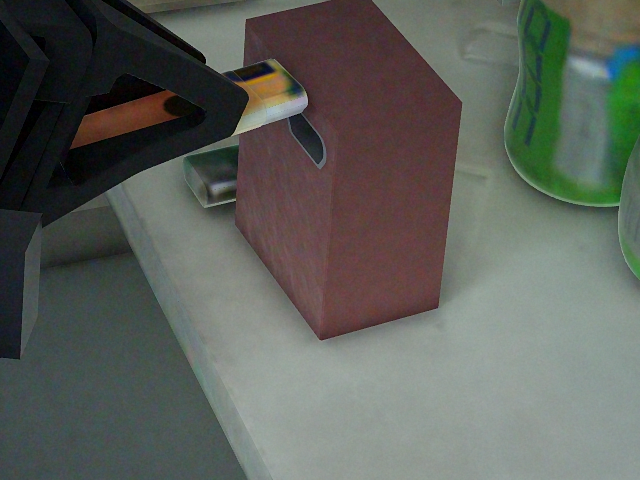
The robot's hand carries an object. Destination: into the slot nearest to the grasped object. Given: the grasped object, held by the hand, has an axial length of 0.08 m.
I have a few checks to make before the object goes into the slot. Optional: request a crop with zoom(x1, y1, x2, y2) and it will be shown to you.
zoom(200, 0, 480, 280)
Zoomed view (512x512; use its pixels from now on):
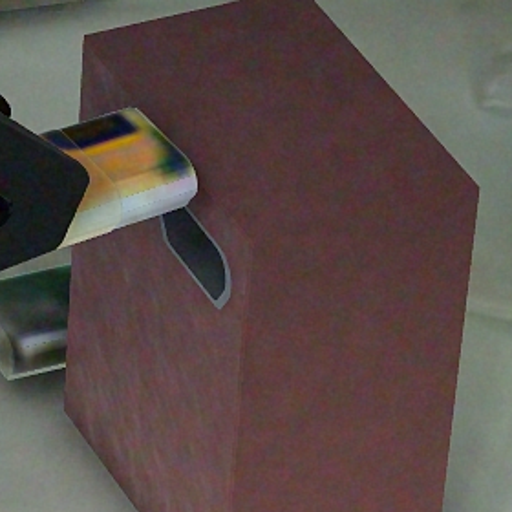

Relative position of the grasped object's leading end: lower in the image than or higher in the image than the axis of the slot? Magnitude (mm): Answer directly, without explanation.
15 mm higher

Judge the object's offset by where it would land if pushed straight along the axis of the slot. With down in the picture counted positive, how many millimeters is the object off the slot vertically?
-15 mm

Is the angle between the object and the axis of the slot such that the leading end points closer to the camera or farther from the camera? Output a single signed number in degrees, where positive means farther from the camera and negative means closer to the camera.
3.7

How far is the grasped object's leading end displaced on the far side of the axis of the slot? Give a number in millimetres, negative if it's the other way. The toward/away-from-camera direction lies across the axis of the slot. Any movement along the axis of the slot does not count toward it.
-4

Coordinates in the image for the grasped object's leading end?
[163, 155]

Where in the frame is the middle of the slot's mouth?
[193, 246]

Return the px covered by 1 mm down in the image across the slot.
6.2

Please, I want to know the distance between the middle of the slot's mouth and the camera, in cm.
77.4 cm

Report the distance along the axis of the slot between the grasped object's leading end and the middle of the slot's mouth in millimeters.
3 mm

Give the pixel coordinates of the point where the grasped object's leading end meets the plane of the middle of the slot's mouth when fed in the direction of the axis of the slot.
[179, 151]

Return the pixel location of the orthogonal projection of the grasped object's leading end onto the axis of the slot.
[177, 250]
